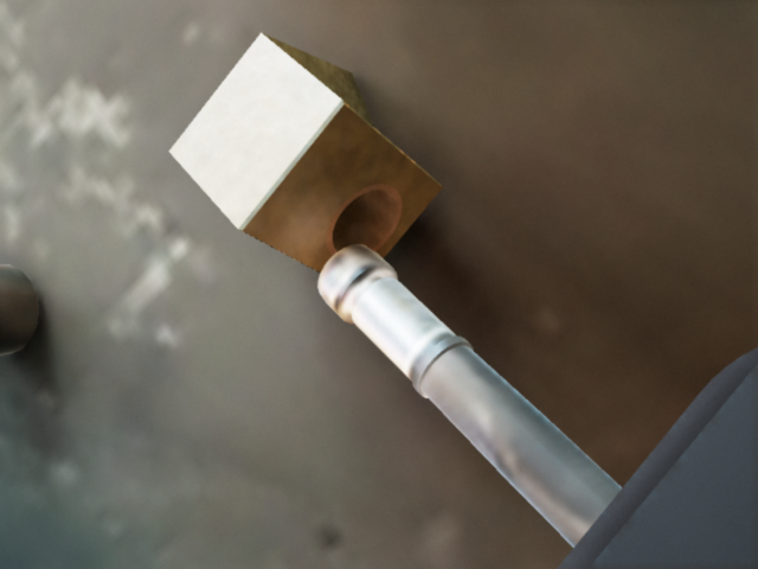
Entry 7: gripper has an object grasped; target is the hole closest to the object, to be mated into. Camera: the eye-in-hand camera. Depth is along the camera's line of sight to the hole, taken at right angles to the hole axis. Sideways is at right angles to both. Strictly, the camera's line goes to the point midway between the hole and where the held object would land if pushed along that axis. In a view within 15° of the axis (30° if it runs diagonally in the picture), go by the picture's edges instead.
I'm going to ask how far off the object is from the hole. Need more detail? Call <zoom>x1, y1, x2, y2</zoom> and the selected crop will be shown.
<zoom>170, 150, 570, 550</zoom>
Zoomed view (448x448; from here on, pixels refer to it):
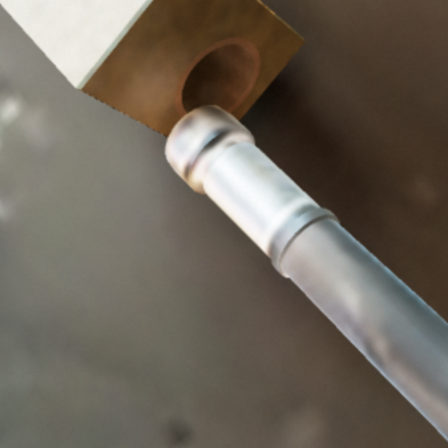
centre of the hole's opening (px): (218, 82)
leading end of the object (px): (193, 133)
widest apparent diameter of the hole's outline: 89 px
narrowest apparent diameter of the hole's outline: 55 px
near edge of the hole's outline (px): (198, 61)
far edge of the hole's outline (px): (236, 101)
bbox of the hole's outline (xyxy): [181, 44, 254, 118]
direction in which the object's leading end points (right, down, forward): [-0.59, -0.56, 0.58]
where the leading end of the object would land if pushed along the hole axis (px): (171, 110)
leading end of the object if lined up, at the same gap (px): (241, 103)
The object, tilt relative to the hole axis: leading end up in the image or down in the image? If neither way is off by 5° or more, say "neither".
neither
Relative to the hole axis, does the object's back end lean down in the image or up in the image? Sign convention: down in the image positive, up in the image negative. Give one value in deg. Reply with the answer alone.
-1
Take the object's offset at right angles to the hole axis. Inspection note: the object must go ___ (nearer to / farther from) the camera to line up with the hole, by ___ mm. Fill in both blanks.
Farther from, 3.7 mm
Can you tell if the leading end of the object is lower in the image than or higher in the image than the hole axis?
lower
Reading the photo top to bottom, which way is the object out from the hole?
Toward the bottom
